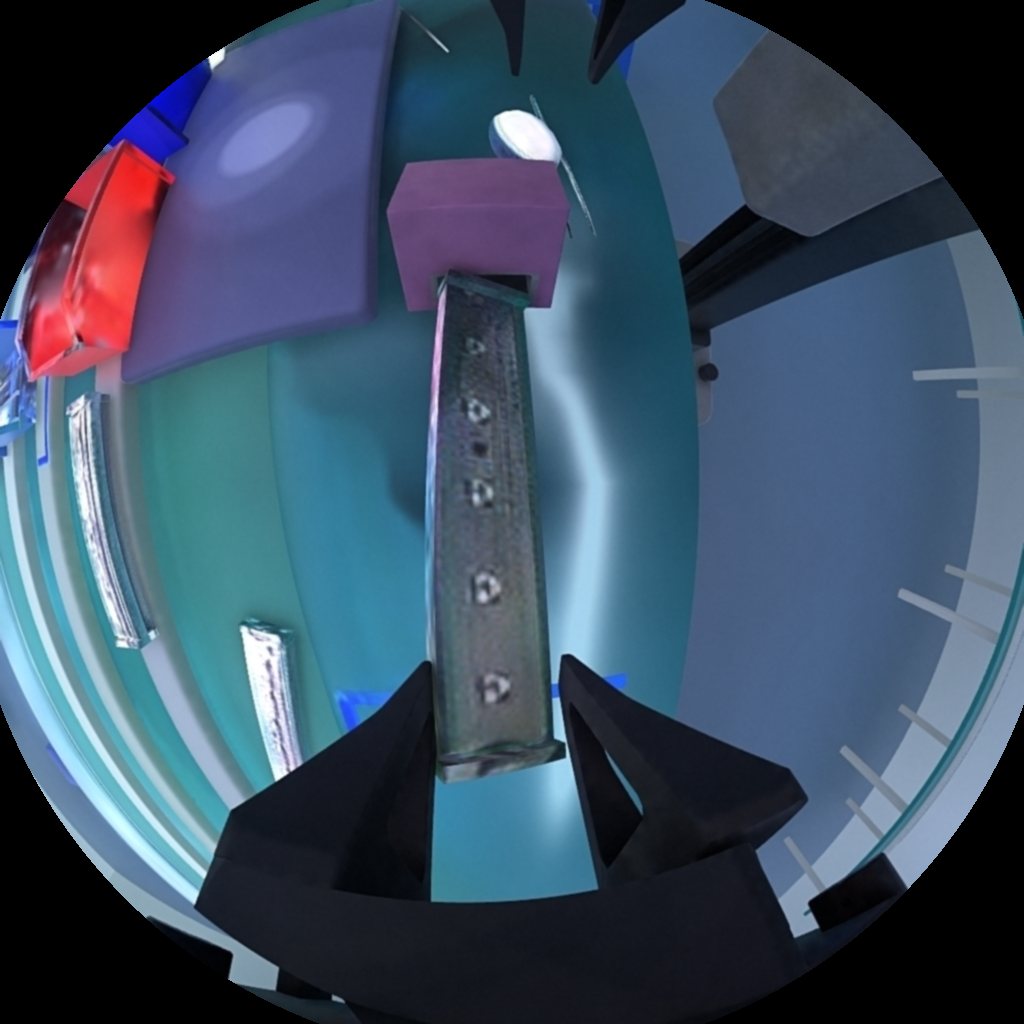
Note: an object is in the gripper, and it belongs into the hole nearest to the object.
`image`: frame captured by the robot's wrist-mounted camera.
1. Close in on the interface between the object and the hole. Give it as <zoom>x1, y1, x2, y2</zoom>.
<zoom>230, 210, 630, 610</zoom>
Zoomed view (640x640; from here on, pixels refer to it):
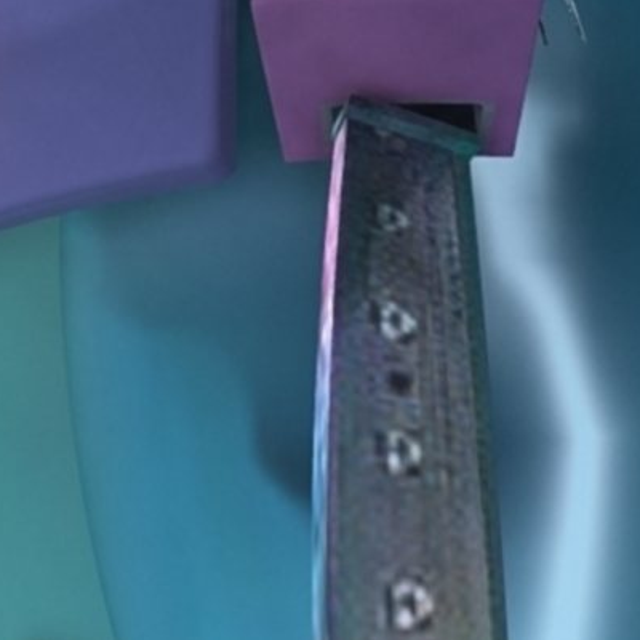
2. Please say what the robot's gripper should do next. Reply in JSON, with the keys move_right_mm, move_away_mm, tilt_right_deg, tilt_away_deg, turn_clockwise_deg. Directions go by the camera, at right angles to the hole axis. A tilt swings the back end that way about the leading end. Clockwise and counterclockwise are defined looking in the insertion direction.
{"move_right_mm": -0.1, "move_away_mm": 0.2, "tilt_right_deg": 0, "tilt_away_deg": 2, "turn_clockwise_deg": -24}
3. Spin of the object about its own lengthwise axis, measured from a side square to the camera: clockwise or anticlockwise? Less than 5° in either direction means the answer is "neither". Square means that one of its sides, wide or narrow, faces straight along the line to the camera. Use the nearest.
clockwise
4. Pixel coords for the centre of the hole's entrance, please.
(407, 125)
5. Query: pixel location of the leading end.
(407, 129)
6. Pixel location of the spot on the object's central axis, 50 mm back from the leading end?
(408, 261)
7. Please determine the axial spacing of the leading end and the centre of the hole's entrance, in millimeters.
2.1 mm
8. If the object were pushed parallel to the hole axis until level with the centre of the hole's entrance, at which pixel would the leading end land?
(407, 124)
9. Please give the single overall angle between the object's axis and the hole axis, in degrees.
1.6°
